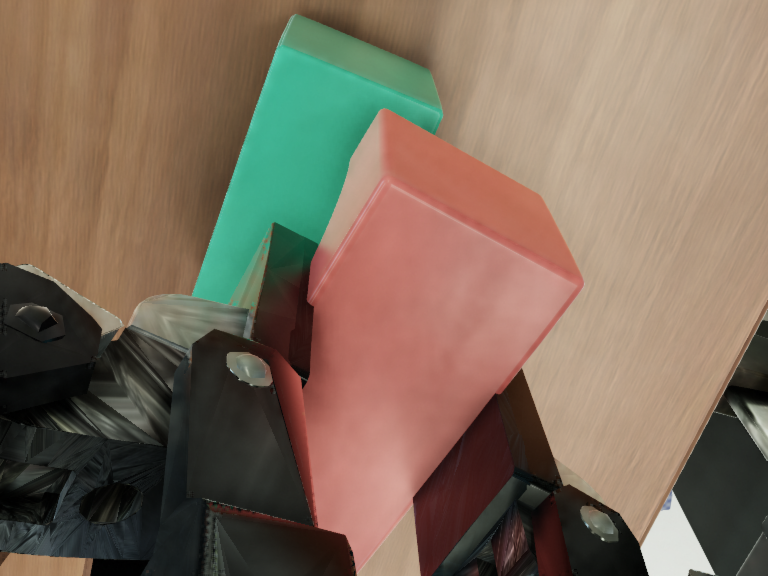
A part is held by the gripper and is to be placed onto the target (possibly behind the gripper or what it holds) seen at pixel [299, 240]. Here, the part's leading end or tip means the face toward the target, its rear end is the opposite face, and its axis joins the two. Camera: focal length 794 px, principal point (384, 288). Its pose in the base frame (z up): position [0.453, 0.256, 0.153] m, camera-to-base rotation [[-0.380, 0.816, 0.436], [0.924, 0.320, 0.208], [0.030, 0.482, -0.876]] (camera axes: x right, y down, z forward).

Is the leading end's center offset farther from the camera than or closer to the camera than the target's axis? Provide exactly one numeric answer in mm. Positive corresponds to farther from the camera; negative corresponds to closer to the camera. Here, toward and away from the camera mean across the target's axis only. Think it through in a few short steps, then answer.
Leading end at (367, 301), target at (299, 240)
Gap along the axis ≈ 9.9 mm
Pushed straight on, it lands at (366, 273)
Its miss has a component of 29.6 px farther from the camera
Scale that way ≈ 5.15 px/mm
Offset = 29.6 / 5.15 = 5.7 mm
Answer: 5.7
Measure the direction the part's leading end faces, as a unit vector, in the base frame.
[-0.01, 0.01, -1.00]
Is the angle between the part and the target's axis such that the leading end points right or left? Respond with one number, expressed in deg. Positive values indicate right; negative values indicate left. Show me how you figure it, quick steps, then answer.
Leading end at (367, 301)
20 mm back along its center line: (367, 371)
If it were straight, that would be at (368, 371)
The difference has a component of 1.1 px left
At about 6.98 px/mm, that's 1.1 / 6.98 = 0.2 mm
Its rear end leans asin(0.2 / 20) = 1° that way, so its leading end points right
Answer: 1
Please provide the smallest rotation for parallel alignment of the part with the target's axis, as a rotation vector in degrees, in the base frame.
[0, 0, 0]
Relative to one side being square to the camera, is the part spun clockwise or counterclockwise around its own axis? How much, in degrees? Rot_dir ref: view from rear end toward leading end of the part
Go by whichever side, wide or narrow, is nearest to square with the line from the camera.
clockwise, 30°
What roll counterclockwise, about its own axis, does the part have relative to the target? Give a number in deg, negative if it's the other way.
-8
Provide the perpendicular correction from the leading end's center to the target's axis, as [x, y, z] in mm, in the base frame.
[-1.9, -13.1, 0.0]
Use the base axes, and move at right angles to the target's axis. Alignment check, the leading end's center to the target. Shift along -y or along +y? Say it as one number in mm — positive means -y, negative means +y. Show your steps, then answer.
Move right ≈ -11.9 mm, along [-0.30, 0.95, 0.00]
Move farther from the camera ≈ -5.7 mm, along [0.95, 0.30, 0.00]
y: -11.9 × 0.95 + -5.7 × 0.3 = -13.0 mm
Answer: 13.0
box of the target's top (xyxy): [171, 43, 447, 395]
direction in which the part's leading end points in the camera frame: [-0.02, -0.48, 0.87]
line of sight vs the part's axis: 30°
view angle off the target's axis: 26°
